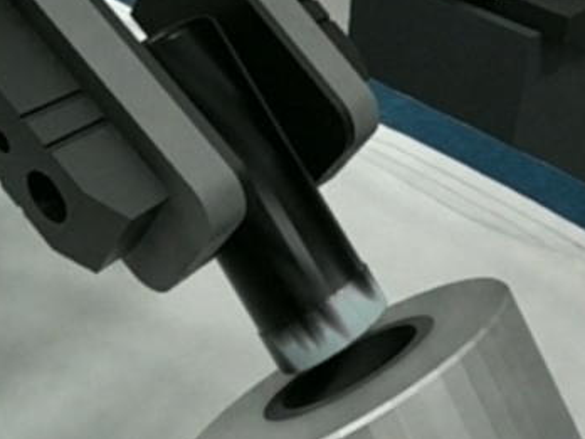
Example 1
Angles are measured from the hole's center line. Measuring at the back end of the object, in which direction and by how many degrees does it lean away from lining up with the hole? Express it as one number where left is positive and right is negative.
+5.0°

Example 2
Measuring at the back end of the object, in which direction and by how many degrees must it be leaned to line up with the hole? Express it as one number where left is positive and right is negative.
-5.0°

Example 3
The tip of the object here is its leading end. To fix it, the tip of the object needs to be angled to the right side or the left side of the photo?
It needs to be angled to the left side.

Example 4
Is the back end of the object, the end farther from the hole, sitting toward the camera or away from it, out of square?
Toward the camera
